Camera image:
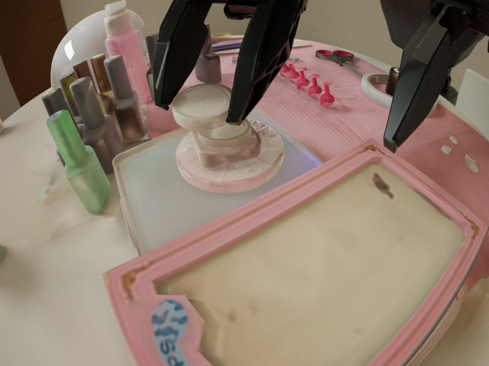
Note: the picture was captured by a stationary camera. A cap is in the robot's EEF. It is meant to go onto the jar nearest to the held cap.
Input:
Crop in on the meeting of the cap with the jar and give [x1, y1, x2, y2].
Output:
[140, 40, 300, 200]
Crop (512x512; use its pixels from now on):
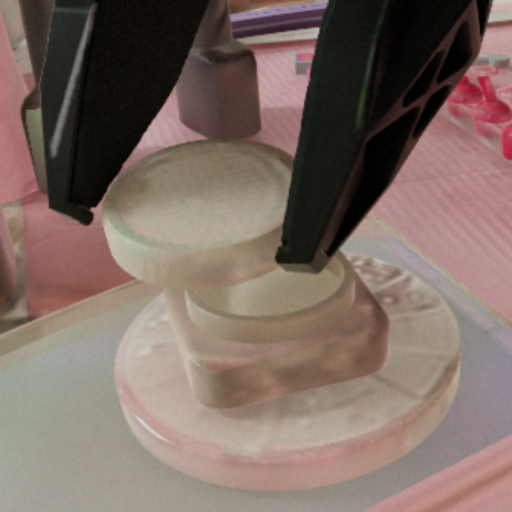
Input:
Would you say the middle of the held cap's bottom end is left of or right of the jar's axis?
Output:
Left
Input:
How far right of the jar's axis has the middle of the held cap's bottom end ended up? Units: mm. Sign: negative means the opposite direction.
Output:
-8
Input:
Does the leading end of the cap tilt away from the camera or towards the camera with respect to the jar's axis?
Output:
Away
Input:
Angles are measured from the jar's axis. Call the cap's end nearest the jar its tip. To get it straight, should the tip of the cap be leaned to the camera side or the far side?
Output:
Lean it 10° to the camera side.
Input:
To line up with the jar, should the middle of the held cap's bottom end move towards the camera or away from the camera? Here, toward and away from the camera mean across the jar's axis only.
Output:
Towards
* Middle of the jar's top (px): [268, 276]
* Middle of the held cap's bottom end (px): [210, 224]
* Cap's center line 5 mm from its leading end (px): [206, 197]
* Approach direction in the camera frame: [0.05, 0.72, 0.70]
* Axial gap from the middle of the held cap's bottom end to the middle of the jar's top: 9 mm
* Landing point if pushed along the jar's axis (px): [217, 272]
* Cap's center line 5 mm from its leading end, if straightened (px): [206, 194]
